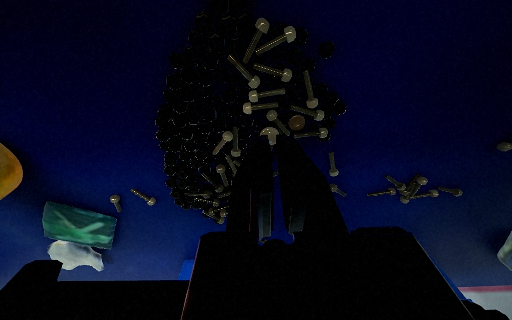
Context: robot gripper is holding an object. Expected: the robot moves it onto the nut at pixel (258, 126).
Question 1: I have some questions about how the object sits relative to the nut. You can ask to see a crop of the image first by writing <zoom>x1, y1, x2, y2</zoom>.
<zoom>220, 100, 320, 200</zoom>
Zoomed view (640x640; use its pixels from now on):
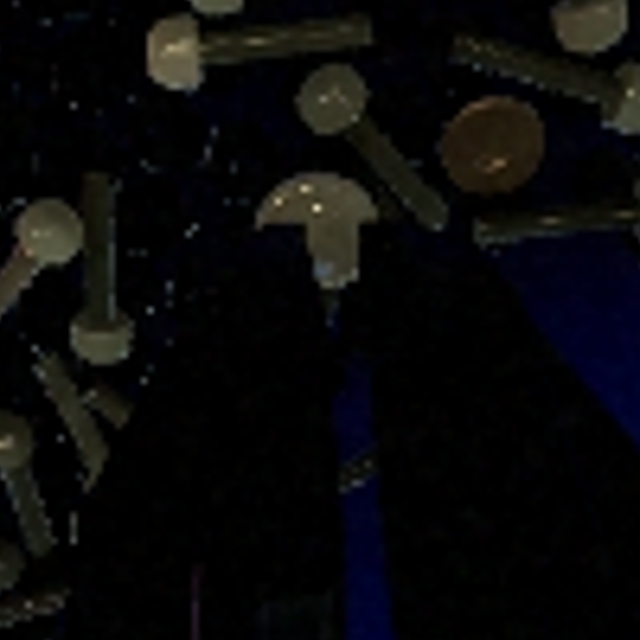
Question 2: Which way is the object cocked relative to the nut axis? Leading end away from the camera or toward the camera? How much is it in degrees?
Toward, 2 deg
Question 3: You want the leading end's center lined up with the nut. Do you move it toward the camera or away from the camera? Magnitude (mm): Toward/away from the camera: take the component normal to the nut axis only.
Toward, 3.6 mm
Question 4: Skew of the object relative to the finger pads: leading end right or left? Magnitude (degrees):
Left, 1 deg
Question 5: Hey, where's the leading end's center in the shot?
(315, 228)
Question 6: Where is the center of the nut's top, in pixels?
(246, 167)
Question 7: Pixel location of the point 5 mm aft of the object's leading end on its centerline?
(319, 254)
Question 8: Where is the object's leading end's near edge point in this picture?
(309, 172)
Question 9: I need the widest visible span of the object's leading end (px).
124 px
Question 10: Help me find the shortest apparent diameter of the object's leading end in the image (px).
108 px
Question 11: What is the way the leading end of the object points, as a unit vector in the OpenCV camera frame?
[-0.02, -0.59, 0.81]
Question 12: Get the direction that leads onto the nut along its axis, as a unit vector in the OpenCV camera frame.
[-0.02, -0.56, 0.83]
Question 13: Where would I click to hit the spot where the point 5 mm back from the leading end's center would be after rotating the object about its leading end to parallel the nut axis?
(320, 253)
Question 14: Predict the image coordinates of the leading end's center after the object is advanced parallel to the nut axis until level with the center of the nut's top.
(309, 192)
